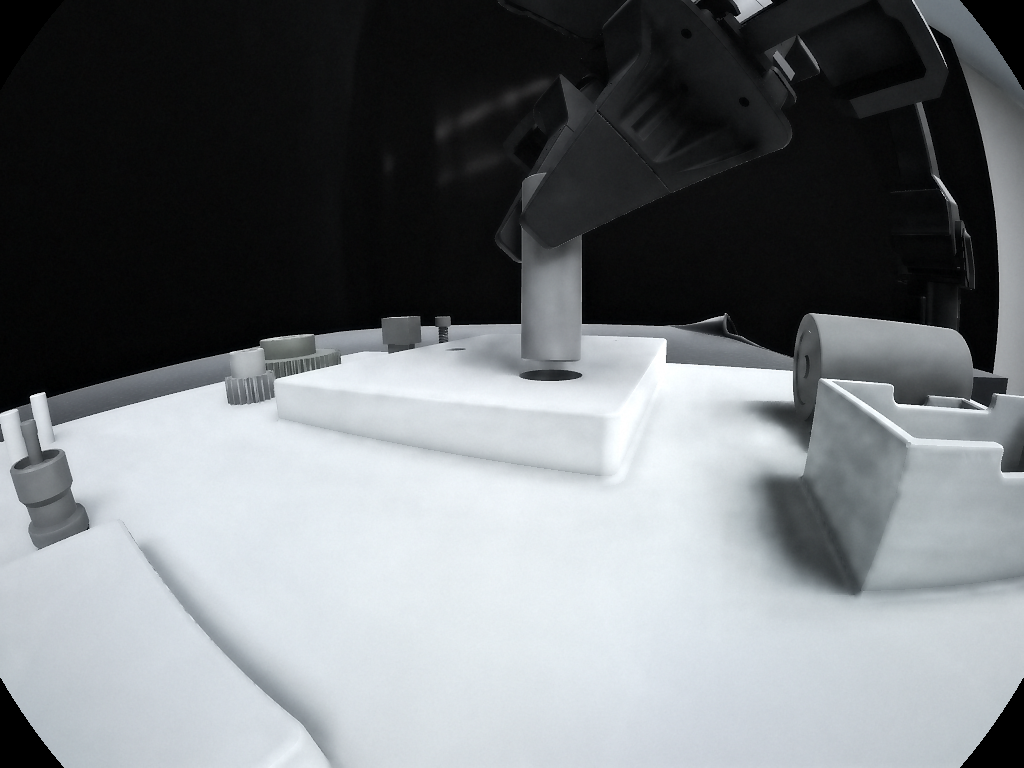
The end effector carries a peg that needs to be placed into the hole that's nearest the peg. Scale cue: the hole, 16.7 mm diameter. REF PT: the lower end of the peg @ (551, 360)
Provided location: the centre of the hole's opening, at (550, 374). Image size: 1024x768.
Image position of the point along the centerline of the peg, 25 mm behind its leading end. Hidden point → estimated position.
(551, 266)
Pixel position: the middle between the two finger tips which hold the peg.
(524, 246)
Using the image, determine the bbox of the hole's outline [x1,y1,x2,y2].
[519, 369, 581, 380]
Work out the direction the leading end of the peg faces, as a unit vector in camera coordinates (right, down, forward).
[-0.01, 0.99, 0.12]
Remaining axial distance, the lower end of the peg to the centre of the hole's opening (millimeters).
4 mm
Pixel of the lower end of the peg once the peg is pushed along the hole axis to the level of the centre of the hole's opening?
(551, 374)
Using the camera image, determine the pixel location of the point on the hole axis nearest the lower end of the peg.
(550, 360)
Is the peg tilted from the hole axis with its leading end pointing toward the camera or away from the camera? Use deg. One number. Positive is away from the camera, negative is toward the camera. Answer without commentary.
-5
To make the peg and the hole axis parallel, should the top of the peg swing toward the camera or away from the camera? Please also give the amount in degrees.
toward, 5°
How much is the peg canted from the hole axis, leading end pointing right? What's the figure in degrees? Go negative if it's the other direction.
-1
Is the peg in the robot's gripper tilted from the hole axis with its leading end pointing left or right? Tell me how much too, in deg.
left, 1°
